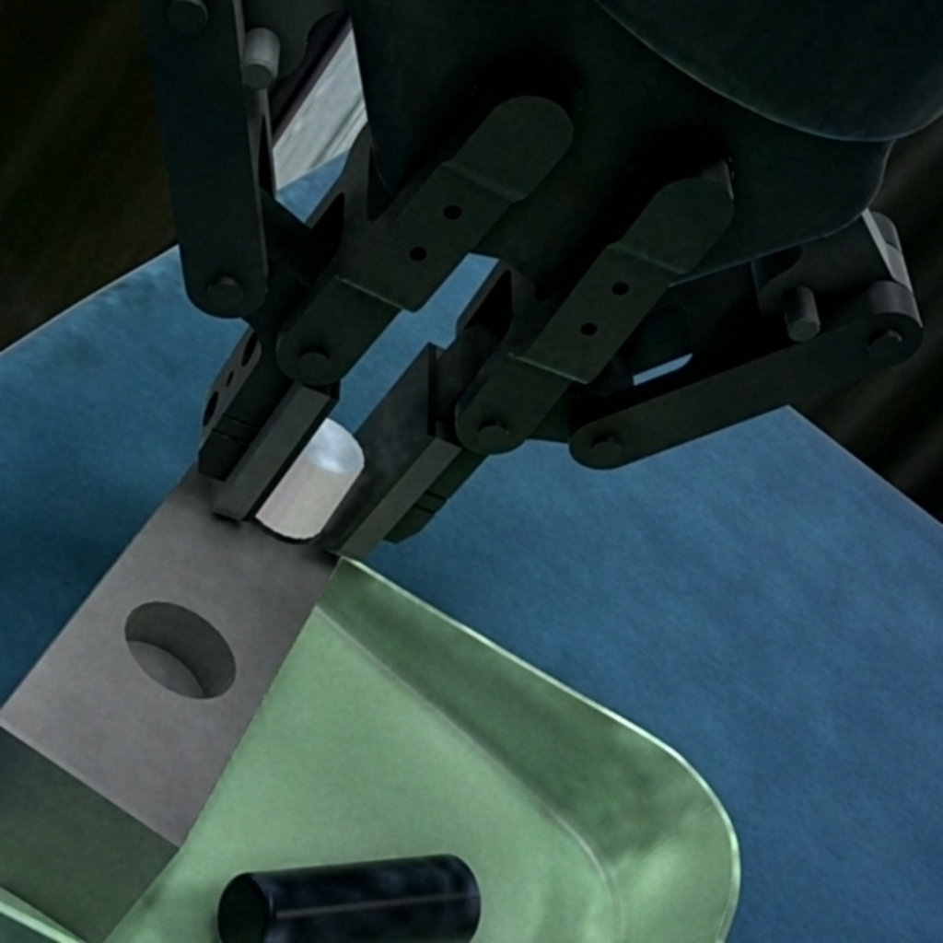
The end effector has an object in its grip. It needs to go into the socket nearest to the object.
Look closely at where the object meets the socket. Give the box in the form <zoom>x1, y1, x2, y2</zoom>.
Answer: <zoom>180, 360, 380, 560</zoom>
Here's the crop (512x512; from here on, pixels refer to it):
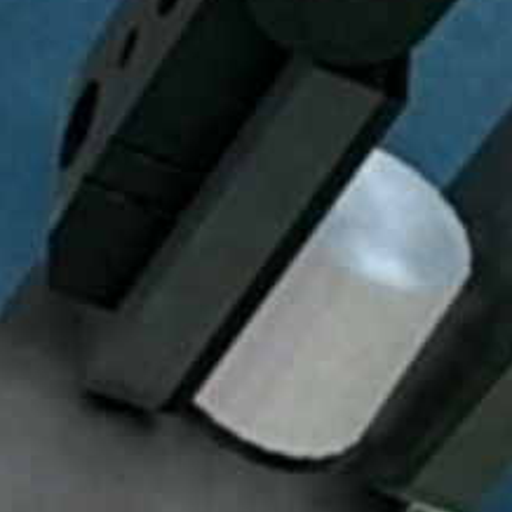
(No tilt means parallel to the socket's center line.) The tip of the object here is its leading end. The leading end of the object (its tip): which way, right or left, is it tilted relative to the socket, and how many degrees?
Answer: Right, 3.1°
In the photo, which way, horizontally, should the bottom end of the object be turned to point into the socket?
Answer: Left
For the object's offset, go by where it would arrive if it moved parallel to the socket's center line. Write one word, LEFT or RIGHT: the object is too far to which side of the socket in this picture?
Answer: RIGHT
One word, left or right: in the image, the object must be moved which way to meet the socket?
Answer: left
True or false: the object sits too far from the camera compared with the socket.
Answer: False
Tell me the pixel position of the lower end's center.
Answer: [263, 376]
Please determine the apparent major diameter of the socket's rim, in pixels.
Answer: 276 px
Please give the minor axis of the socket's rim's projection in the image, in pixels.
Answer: 151 px
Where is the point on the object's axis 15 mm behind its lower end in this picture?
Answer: [363, 223]
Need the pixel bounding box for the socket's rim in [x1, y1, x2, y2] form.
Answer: [125, 269, 366, 474]
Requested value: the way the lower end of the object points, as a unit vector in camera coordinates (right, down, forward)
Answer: [-0.51, 0.70, 0.50]
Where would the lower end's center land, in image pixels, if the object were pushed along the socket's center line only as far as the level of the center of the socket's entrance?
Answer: [248, 397]
